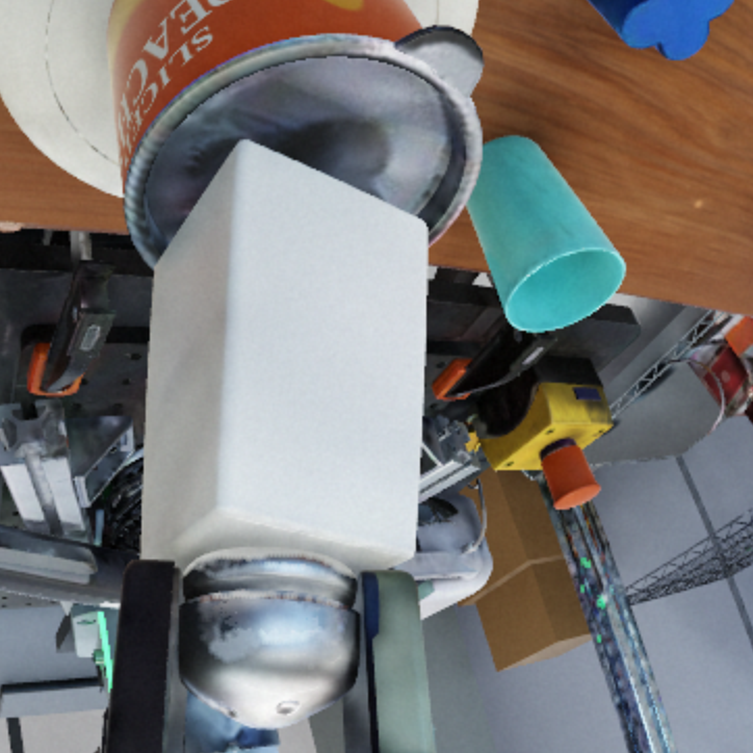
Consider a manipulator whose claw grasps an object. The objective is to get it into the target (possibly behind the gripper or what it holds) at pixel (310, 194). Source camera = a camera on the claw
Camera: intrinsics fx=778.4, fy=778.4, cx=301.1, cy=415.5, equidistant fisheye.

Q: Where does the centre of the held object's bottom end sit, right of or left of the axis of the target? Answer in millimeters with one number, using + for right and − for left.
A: -6.5
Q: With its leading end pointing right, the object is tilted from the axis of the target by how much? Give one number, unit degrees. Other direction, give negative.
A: +14
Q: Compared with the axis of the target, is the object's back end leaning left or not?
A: Yes
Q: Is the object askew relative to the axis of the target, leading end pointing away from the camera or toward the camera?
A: Away
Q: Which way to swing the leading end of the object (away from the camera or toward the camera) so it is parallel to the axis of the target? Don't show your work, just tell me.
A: Toward
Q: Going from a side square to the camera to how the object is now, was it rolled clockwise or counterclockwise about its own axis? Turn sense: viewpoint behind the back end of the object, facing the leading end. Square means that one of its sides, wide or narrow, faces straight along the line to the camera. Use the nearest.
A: Clockwise
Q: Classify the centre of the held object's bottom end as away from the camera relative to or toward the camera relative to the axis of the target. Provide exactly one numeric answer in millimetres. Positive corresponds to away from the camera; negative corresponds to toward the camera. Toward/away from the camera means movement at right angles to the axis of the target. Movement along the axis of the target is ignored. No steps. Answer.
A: +2.0
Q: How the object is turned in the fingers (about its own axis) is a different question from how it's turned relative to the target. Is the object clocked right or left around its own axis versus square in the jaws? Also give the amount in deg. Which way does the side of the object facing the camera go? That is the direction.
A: Right, 25 degrees
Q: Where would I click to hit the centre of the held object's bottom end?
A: (286, 241)
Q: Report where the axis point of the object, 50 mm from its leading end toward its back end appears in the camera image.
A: (274, 512)
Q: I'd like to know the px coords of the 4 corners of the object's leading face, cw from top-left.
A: (240, 132), (430, 220), (320, 326), (153, 265)
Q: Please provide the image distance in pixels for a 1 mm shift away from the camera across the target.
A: 3.9
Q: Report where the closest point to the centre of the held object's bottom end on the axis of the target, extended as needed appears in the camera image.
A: (320, 222)
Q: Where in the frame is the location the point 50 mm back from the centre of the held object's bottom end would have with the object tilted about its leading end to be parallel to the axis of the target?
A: (365, 507)
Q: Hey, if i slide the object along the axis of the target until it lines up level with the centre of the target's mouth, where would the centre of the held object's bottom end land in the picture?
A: (277, 212)
